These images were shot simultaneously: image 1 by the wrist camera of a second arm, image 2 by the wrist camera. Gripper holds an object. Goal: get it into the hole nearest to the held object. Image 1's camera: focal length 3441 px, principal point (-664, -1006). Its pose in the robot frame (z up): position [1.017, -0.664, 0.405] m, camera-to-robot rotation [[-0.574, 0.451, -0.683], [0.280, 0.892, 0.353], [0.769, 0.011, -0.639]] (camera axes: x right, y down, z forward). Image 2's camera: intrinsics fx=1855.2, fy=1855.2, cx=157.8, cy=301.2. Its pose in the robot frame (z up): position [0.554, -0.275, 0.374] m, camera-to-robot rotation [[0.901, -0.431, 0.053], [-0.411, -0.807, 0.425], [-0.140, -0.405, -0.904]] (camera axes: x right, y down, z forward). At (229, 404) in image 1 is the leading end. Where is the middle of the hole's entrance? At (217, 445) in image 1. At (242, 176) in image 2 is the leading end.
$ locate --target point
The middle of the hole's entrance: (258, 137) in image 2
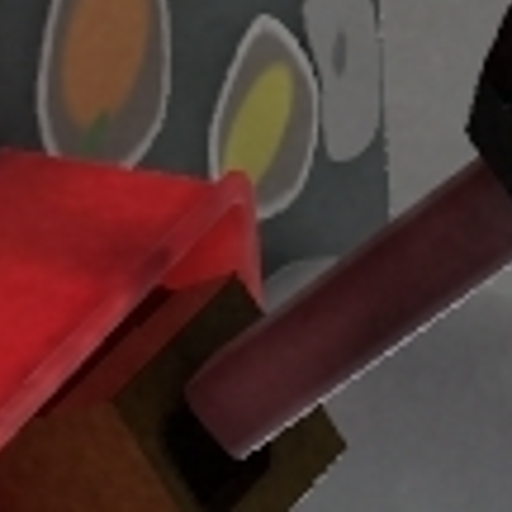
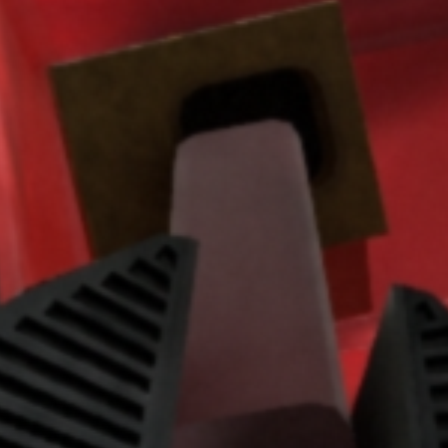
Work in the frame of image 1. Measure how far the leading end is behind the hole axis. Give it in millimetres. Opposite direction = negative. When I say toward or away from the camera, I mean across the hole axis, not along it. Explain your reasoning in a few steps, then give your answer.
Leading end at (229, 404), hole at (217, 445)
Gap along the axis ≈ 4.1 mm
Pushed straight in, it lands at (214, 408)
Its miss has a component of 8.4 px away from the viewer
Scale that way ≈ 3.78 px/mm
Offset = 8.4 / 3.78 = 2.2 mm
=> +2.2

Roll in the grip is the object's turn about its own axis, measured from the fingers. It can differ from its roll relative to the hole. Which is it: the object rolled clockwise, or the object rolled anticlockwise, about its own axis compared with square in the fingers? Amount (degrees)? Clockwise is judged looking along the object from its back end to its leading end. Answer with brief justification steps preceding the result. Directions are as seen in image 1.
Across its leading end, its midline runs from (199, 369) to (258, 440)
Square in the fingers, that would run from (209, 364) to (249, 445)
So it's rolled about 24° anticlockwise
=> Anticlockwise, 24°

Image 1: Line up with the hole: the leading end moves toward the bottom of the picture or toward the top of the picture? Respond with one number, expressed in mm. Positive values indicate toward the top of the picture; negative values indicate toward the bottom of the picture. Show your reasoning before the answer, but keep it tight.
Leading end at (229, 404), hole at (217, 445)
Gap along the axis ≈ 4.1 mm
Pushed straight in, it lands at (214, 408)
Its miss has a component of 36.4 px toward the top of the picture
Scale that way ≈ 5.75 px/mm
Offset = 36.4 / 5.75 = 6.3 mm
=> -6.3

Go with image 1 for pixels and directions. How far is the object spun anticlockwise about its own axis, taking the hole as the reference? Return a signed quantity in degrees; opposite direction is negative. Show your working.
Across its leading end, its midline runs from (199, 369) to (258, 440)
Matched to the hole, that would run from (199, 369) to (259, 439)
So it's rolled about 1° clockwise
=> -1

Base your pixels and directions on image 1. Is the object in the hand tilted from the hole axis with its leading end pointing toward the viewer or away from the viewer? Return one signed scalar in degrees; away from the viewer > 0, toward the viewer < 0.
-5
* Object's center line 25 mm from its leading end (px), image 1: (313, 343)
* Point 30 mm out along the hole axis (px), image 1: (327, 417)
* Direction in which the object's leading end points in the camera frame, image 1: [-0.49, 0.68, 0.54]
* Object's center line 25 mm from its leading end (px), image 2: (245, 224)
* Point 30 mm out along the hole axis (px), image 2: (292, 140)
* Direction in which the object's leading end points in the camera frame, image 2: [0.03, -0.34, 0.94]
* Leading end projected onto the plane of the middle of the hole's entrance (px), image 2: (238, 175)

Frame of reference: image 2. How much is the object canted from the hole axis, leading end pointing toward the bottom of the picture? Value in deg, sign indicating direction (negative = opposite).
-14

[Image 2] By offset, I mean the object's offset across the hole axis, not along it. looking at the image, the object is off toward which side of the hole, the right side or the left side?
the left side
